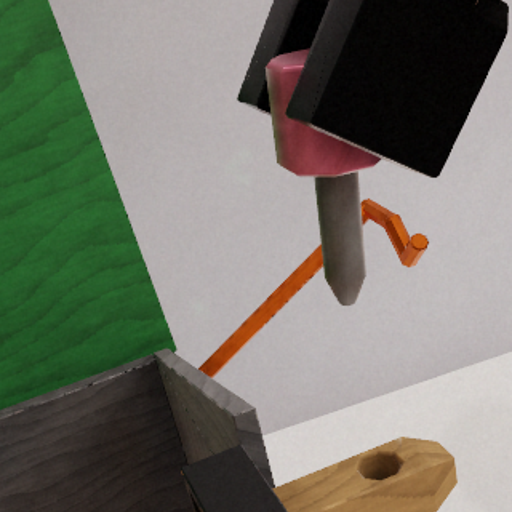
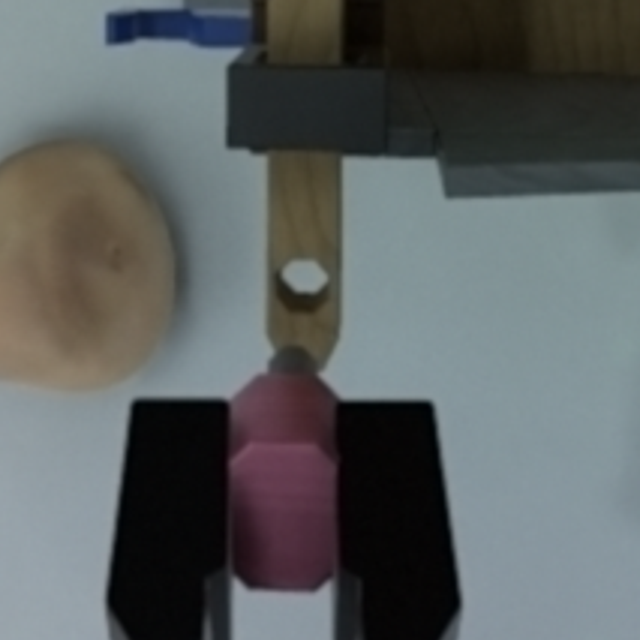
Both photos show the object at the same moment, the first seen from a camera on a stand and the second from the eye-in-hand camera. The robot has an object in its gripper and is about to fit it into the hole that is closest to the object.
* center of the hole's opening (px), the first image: (379, 465)
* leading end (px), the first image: (348, 303)
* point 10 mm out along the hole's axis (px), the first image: (369, 409)
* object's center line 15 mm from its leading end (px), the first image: (337, 193)
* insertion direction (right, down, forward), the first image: [0.23, 0.82, 0.52]
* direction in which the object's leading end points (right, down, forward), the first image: [0.15, 0.87, 0.48]
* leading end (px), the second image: (294, 354)
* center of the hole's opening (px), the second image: (303, 286)
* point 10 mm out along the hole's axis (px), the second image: (298, 309)
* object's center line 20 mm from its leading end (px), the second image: (287, 447)
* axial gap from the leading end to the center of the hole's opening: 26.9 mm
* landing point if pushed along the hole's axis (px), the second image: (307, 284)
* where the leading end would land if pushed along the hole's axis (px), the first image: (376, 463)
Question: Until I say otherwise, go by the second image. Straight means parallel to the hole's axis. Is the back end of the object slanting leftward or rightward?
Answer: It slants rightward.
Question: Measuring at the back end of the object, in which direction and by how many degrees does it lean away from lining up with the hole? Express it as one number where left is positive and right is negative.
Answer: -3°
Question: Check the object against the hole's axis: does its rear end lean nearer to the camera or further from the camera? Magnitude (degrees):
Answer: 5° further
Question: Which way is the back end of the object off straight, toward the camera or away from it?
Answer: Away from the camera, by 5°.
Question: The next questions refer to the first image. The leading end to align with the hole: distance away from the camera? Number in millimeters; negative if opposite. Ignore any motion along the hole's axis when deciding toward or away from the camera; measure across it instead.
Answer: -0.5
